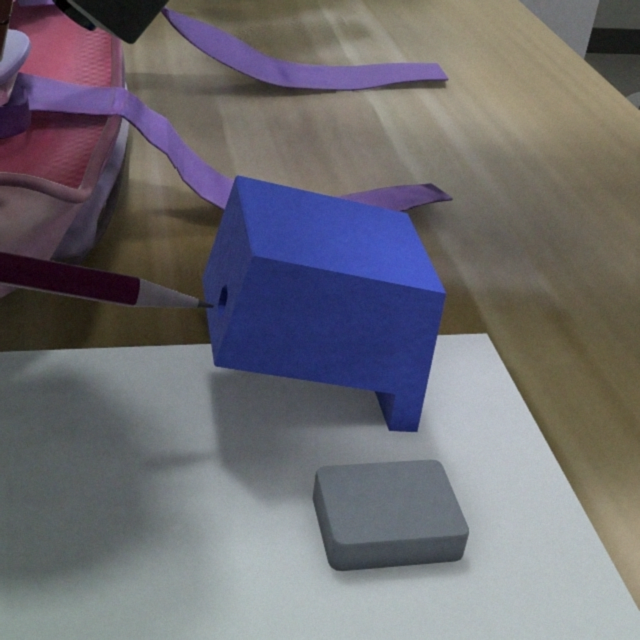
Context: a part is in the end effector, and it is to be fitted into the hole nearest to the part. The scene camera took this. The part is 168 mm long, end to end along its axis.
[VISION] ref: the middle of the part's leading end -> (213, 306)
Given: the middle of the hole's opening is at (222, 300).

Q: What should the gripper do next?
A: Move the part 1.9 mm toward the top of the picture and 1.2 mm away from the viewer. Then guide it straight in.
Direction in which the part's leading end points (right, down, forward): [0.92, 0.17, 0.36]
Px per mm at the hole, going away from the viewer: 0.9
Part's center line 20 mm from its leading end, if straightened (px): (139, 293)
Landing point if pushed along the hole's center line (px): (222, 308)
